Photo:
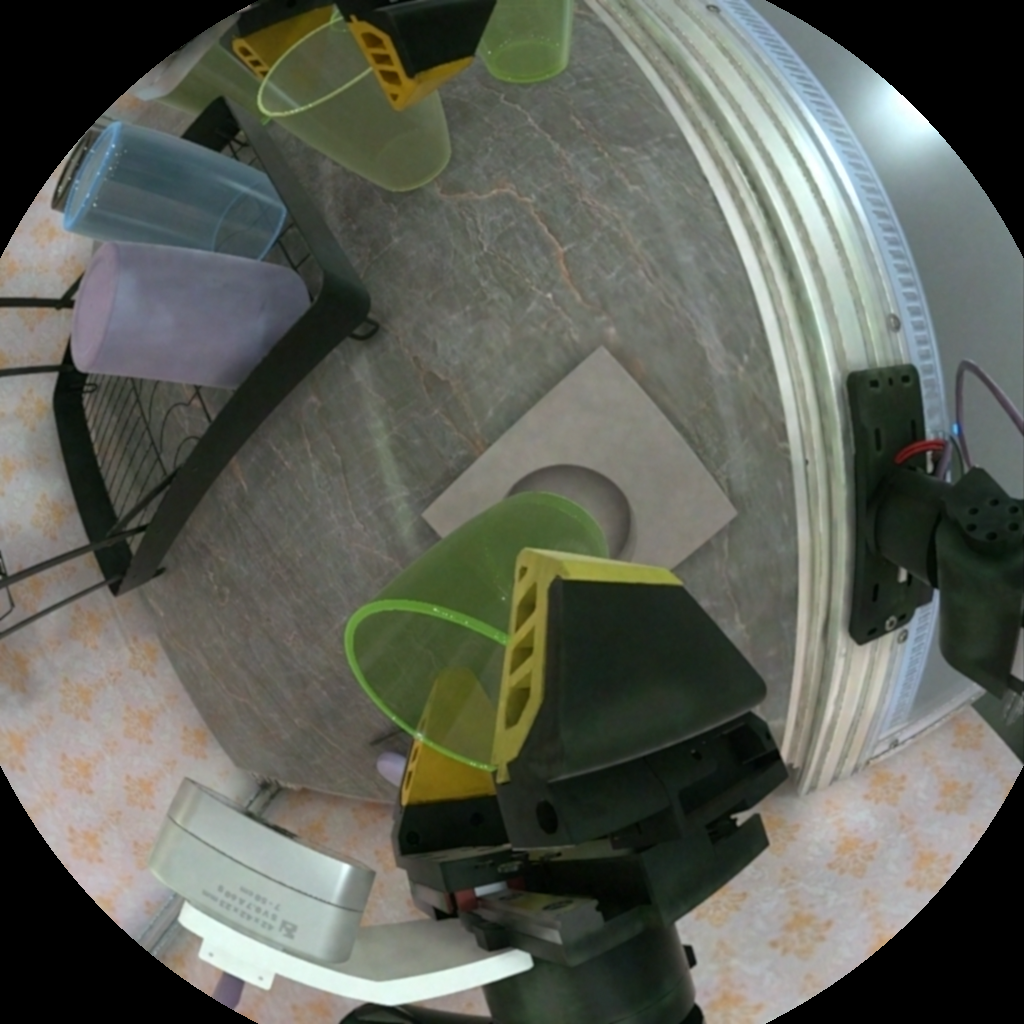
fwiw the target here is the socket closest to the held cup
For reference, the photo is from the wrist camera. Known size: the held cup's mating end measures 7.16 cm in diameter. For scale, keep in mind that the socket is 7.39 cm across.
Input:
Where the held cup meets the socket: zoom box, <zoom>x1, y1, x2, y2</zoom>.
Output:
<zoom>270, 360, 700, 790</zoom>
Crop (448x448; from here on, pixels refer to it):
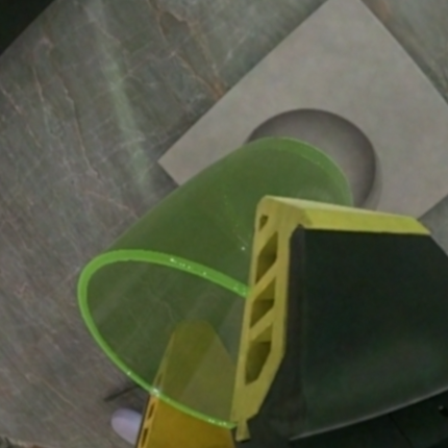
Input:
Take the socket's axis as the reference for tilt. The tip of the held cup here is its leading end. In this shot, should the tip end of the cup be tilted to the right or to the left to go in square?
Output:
It should be tilted to the left.
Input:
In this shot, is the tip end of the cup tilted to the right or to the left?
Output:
It's tilted to the right.
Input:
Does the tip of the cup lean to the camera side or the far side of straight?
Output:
It leans to the camera side, by 15.4°.
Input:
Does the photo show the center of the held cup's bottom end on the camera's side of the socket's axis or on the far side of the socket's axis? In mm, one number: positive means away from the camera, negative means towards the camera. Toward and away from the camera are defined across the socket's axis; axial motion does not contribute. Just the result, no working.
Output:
3
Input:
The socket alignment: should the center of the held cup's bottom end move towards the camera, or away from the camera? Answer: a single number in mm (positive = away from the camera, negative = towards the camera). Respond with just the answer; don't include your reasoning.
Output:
-3
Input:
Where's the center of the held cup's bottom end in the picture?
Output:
(285, 198)
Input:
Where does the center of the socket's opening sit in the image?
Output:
(307, 184)
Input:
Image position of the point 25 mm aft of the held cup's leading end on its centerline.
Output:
(267, 231)
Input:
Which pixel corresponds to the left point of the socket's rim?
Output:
(233, 170)
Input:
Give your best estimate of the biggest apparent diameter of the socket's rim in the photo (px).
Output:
150
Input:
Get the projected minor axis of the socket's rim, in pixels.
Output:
143
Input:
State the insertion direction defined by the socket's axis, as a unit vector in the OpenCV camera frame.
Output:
[0.16, -0.24, 0.96]
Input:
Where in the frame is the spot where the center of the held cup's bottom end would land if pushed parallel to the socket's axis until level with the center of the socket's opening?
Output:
(288, 186)
